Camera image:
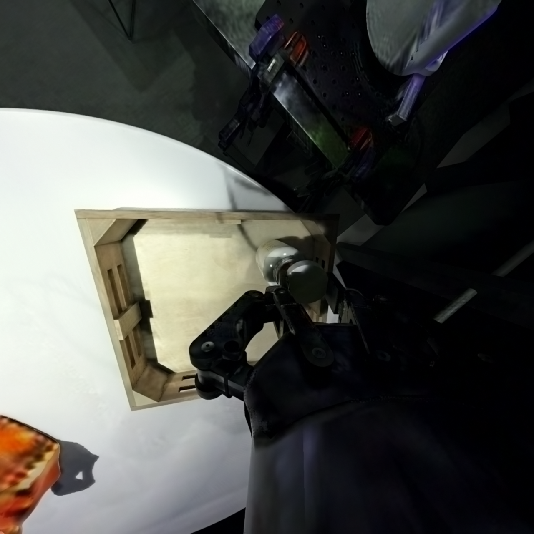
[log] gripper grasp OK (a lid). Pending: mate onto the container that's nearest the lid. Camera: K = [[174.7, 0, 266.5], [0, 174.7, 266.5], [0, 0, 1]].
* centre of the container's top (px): [291, 275]
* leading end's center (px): [304, 279]
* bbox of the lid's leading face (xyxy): [283, 260, 325, 297]
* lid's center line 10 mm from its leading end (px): [306, 284]
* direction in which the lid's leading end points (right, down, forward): [0.03, -0.37, 0.93]
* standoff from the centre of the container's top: 0.0272 m
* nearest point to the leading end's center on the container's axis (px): [301, 284]
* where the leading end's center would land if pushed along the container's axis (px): [294, 271]
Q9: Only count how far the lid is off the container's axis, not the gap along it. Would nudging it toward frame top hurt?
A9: Yes
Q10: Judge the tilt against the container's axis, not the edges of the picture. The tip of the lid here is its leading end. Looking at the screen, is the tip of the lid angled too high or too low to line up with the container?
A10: Too high
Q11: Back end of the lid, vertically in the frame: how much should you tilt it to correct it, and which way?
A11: 5°, up
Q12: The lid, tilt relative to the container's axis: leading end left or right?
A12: right
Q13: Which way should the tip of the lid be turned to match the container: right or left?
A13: Left
